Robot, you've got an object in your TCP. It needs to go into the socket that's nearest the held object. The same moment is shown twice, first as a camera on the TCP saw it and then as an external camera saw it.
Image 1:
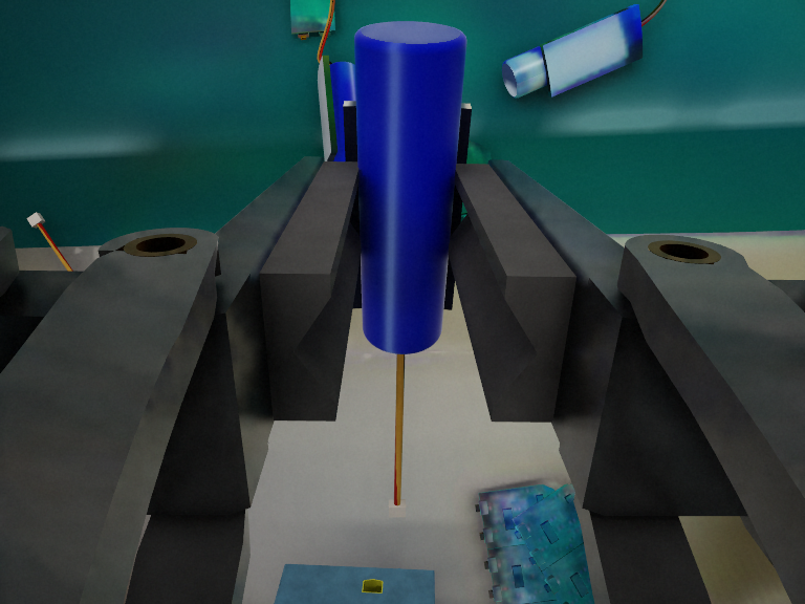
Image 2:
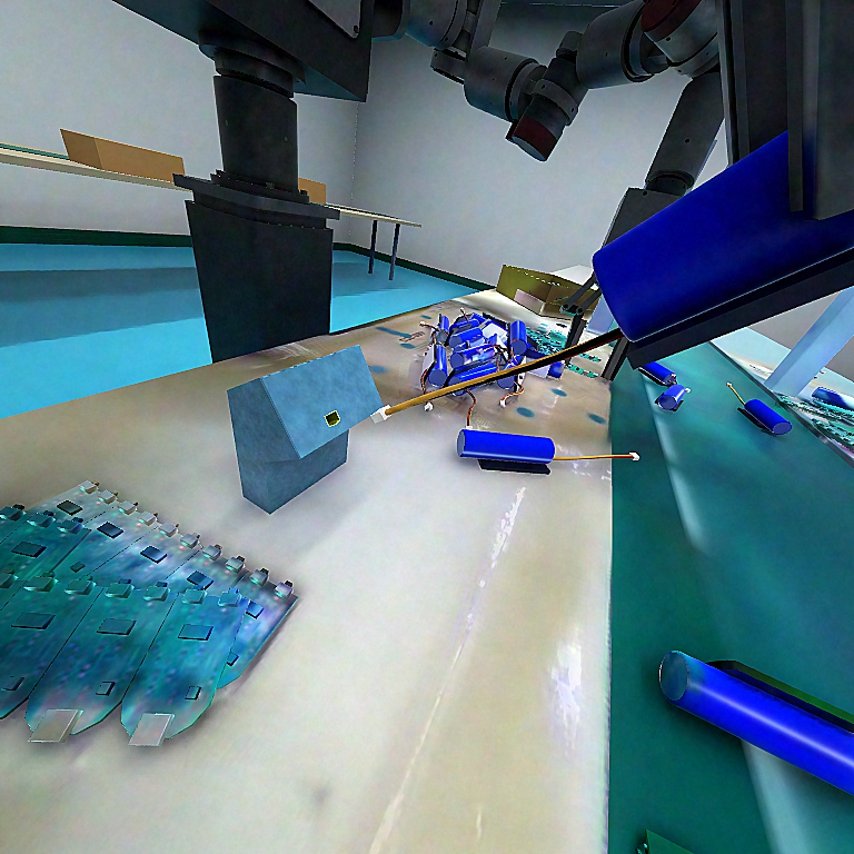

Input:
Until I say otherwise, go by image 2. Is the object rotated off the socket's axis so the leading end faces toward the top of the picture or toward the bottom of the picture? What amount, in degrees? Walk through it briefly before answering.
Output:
Leading end at (377, 416)
50 mm back along its center line: (494, 353)
If it were straight, that would be at (511, 393)
The difference has a component of 41.9 px toward the top of the picture
At about 3.86 px/mm, that's 41.9 / 3.86 = 10.9 mm
Its back end leans asin(10.9 / 50) = 13° that way, so its leading end points toward the bottom of the picture
Answer: Down, 13 degrees
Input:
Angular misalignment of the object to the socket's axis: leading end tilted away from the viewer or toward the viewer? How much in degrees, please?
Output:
Away, 4 degrees
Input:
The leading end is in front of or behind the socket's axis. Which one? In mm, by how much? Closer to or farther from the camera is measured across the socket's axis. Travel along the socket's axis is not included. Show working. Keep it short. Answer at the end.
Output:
Image 2: leading end at (377, 416), socket at (332, 419)
Image 1: leading end at (397, 512), socket at (372, 585)
Let g be the gap along the axis, d the offset away from image 2's camera, and s the offset downward in image 2
s ≈ 2.2 mm
In image 2 it looks 15.2 mm out along the axis: 0.62 g + 0.78 d - 0.01 s = 15.2
In image 1 it looks 8.2 mm across the axis (right is positive): -0.94 d + 0.35 s = 8.2
Solving: g = 34.5 mm, d = -7.9 mm
Answer: In front, 7.9 mm
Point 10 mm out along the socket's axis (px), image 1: (372, 565)
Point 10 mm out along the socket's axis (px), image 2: (347, 416)
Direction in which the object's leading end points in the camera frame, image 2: [-0.70, 0.30, 0.65]
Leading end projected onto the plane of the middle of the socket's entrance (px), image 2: (318, 426)
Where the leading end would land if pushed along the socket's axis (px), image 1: (395, 586)
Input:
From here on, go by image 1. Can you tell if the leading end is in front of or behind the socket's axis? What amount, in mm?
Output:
In front, 0.4 mm
